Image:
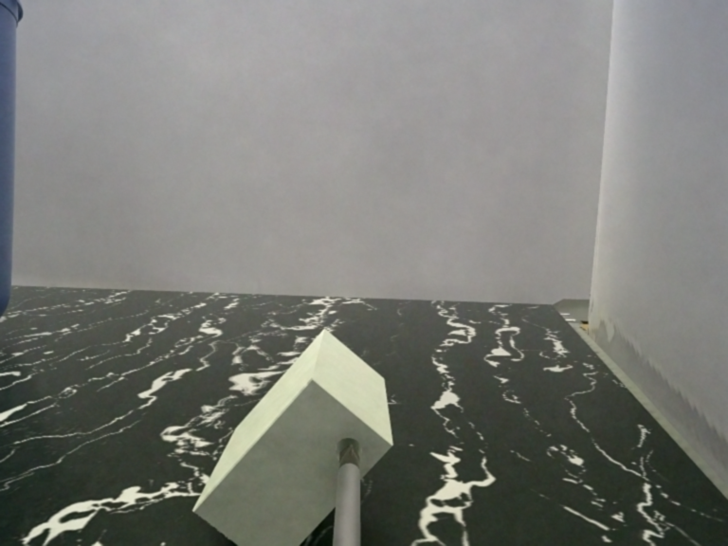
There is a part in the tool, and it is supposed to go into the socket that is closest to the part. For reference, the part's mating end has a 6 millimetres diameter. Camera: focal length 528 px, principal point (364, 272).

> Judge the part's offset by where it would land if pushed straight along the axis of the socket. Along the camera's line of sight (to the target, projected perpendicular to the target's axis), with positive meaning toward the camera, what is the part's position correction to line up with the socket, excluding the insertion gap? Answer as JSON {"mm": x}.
{"mm": -2}
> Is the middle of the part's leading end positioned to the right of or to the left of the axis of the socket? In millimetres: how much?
right, 1 mm
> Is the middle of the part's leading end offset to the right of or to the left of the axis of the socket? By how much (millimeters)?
right, 1 mm
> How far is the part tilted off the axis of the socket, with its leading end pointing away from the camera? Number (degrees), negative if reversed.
1
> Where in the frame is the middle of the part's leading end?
(350, 446)
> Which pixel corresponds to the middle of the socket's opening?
(348, 450)
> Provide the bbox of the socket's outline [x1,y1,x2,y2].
[334, 438, 361, 463]
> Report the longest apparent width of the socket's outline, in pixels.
28 px
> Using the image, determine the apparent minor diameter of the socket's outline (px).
26 px
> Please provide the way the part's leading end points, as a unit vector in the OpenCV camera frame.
[-0.01, -0.13, 0.99]
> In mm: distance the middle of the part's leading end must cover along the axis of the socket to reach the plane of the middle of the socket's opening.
2 mm
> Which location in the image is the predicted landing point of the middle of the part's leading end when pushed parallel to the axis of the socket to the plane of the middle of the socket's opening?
(350, 443)
